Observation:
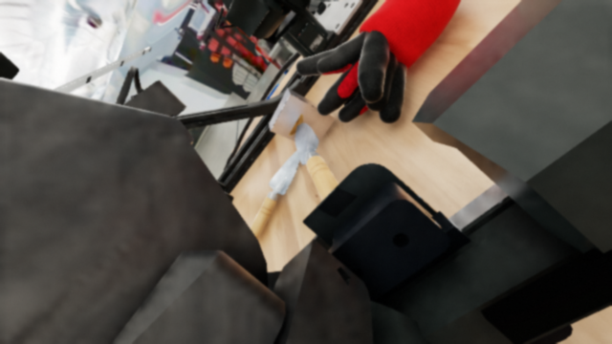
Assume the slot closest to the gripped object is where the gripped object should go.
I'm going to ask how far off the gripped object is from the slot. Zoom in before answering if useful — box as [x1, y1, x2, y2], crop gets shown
[250, 100, 350, 200]
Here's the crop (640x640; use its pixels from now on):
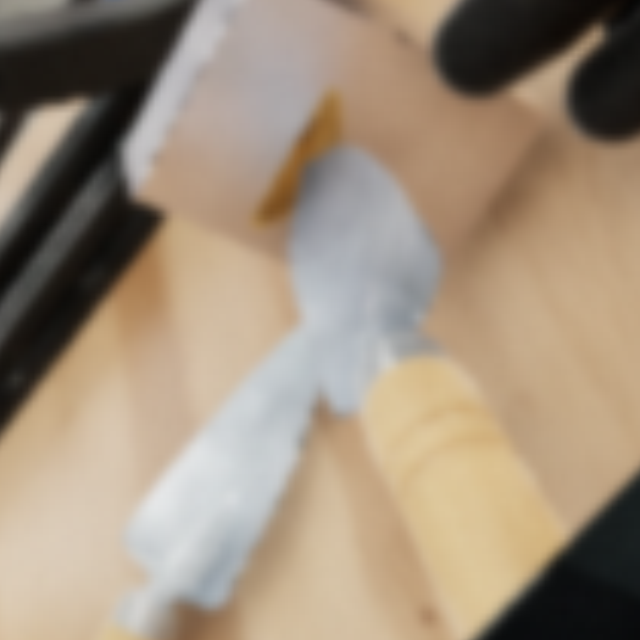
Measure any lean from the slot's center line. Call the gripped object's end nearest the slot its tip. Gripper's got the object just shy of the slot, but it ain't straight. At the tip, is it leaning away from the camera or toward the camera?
Away
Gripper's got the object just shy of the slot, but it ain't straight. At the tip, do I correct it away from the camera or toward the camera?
Toward
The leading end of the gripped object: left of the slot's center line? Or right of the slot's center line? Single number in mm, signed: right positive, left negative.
0
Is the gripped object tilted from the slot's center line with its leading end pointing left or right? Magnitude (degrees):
left, 2.8°
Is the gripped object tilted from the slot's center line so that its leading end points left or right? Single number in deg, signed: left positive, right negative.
2.8
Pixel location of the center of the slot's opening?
(308, 167)
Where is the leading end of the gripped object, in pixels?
(305, 165)
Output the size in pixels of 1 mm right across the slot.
5.2
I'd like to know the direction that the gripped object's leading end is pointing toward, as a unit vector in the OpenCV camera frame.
[-0.25, -0.58, 0.78]
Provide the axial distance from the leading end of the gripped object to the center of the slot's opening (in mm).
2 mm
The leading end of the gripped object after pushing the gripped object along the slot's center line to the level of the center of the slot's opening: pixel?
(303, 160)
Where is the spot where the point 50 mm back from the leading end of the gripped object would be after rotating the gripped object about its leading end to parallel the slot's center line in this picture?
(362, 304)
